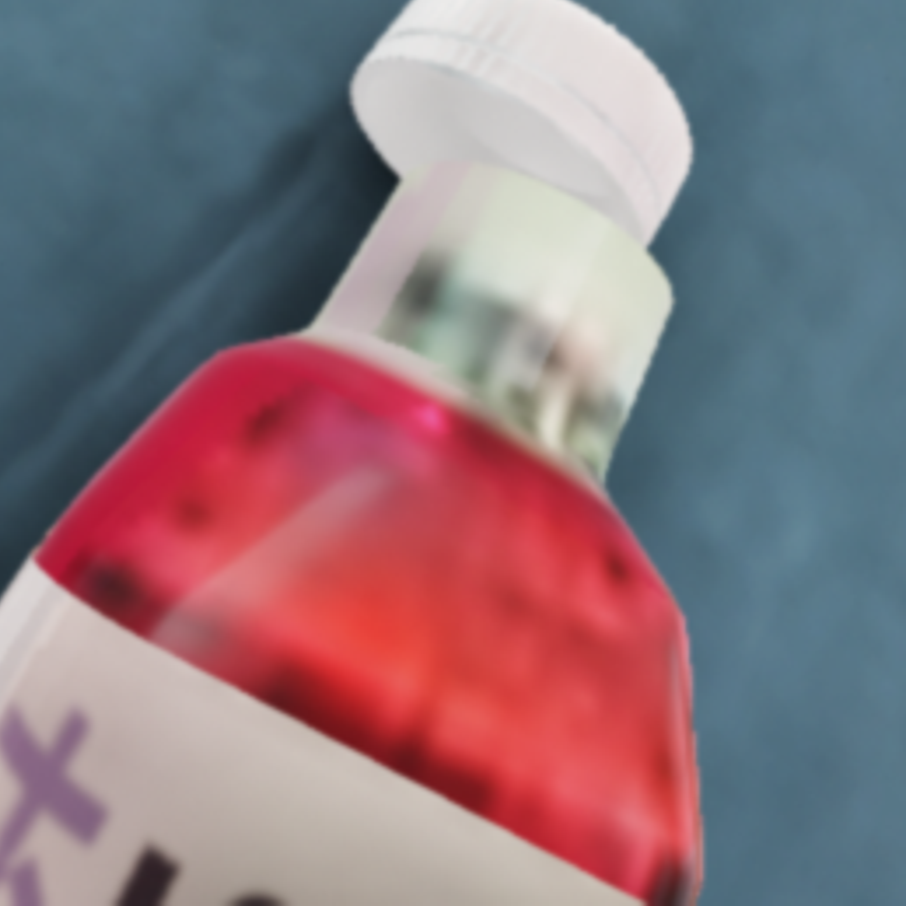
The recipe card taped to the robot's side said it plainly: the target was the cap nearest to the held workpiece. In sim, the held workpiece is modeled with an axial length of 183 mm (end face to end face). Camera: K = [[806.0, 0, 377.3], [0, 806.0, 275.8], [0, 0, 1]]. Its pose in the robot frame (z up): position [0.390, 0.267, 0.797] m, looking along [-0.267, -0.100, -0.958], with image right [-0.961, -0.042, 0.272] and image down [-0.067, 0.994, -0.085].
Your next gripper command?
Tilt the held workpiece's back end 5.1 deg left and 2.3 deg away from the camera, pivoting on its leading end. Shift the held workpiece 8.6 mm left and 0.9 mm away from the camera. Then guide it straight in.

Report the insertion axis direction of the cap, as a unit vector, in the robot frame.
[-0.54, -0.84, 0.00]

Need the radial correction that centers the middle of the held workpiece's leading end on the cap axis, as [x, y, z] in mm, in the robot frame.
[6.8, -4.4, -3.1]
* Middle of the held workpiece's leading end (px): (529, 249)
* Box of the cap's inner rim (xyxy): [365, 69, 626, 265]
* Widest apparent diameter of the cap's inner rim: 300 px
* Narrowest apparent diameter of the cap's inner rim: 124 px
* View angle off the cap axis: 66.5 deg
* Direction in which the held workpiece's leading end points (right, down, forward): [0.48, -0.83, 0.27]
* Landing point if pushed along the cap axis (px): (553, 212)
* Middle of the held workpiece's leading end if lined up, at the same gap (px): (464, 211)
